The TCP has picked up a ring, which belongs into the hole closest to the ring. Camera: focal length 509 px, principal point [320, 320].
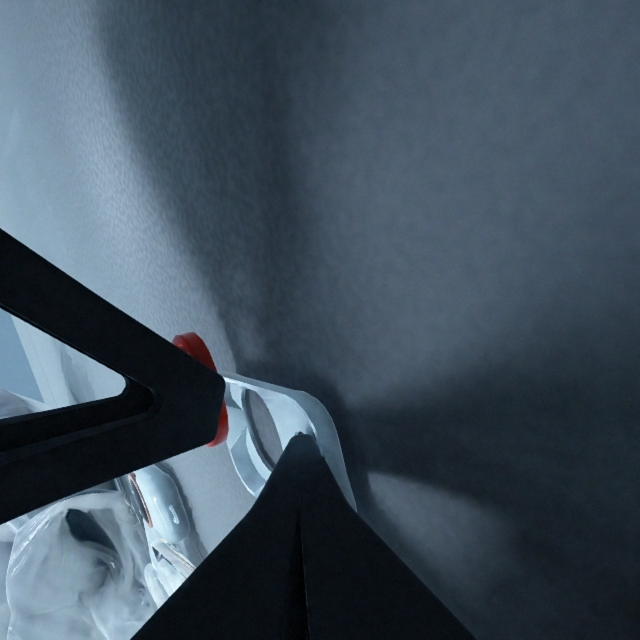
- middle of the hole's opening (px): [269, 452]
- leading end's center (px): [206, 386]
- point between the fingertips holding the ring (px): [201, 401]
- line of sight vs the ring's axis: 73°
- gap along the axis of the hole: 6 mm
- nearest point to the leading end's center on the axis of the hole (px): [247, 464]
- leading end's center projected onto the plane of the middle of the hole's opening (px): [228, 377]

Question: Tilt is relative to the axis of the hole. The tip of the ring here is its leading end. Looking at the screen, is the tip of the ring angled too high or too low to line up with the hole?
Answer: Too low

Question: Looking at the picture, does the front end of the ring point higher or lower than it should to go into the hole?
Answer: lower

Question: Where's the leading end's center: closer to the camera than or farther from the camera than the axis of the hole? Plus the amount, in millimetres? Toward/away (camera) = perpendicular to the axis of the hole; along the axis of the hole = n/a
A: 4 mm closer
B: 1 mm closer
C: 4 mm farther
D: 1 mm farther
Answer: C
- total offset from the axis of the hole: 21 mm
